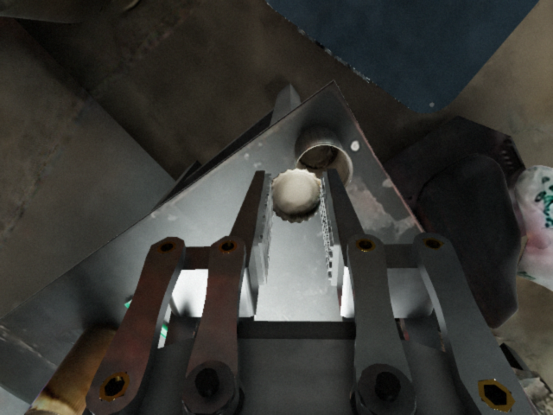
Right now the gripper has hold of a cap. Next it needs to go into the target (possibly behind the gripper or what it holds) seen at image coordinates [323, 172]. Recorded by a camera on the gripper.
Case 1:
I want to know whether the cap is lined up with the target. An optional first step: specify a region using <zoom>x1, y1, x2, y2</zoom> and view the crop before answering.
<zoom>200, 60, 400, 260</zoom>
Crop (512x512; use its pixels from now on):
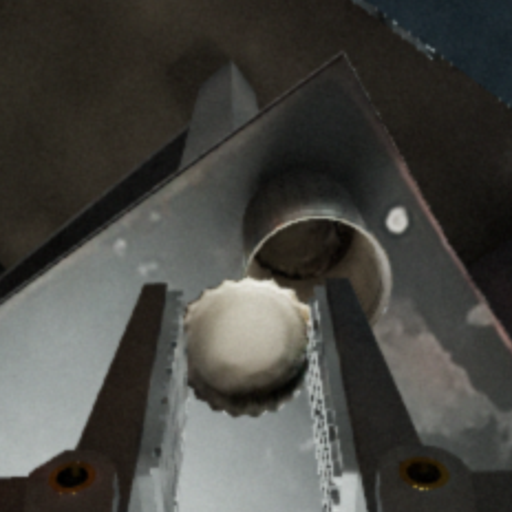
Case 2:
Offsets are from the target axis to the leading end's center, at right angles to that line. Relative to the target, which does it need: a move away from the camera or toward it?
away
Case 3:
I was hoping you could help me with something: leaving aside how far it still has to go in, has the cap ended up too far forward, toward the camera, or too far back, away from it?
forward
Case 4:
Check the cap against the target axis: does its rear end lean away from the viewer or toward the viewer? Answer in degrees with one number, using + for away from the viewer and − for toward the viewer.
-4
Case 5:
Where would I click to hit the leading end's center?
[247, 339]
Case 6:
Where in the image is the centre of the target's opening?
[315, 288]
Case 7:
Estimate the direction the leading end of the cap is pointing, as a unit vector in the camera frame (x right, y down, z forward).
[0.06, -0.40, 0.92]
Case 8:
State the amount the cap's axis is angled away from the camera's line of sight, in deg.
21°
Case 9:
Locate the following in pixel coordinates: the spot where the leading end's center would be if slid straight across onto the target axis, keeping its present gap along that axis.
[336, 364]
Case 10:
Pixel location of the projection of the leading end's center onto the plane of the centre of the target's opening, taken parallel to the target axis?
[243, 267]
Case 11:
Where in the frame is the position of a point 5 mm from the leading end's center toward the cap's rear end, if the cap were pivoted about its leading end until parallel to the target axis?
[247, 349]
